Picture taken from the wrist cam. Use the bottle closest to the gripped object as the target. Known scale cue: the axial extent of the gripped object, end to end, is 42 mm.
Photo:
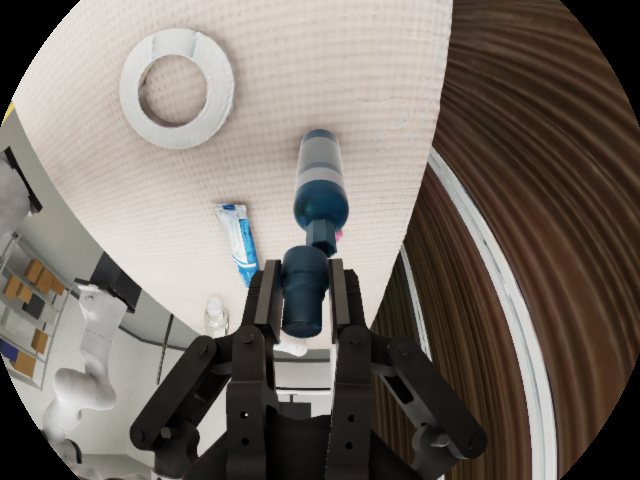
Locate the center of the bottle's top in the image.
(321,250)
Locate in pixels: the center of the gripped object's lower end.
(305,260)
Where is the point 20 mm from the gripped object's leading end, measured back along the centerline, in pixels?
(305,290)
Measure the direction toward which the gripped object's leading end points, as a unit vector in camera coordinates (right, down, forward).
[-0.02, -0.68, 0.74]
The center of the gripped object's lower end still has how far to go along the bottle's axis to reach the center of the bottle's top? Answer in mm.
11.7 mm
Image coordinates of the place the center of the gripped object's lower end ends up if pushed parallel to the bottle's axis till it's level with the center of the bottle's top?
(306,243)
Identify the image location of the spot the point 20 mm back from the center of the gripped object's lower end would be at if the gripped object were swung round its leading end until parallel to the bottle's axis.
(305,293)
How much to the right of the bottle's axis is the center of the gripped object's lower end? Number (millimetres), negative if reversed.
-9.0
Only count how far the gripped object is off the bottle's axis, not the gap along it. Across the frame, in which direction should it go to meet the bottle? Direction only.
right
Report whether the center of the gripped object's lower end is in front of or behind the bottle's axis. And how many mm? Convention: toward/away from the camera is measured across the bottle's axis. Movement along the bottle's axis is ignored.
6.1 mm in front
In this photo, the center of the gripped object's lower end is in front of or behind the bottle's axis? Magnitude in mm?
6.1 mm in front
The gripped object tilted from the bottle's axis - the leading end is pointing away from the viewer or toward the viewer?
away
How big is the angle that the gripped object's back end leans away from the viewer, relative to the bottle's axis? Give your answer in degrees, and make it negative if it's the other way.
-7
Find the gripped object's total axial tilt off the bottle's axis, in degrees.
7
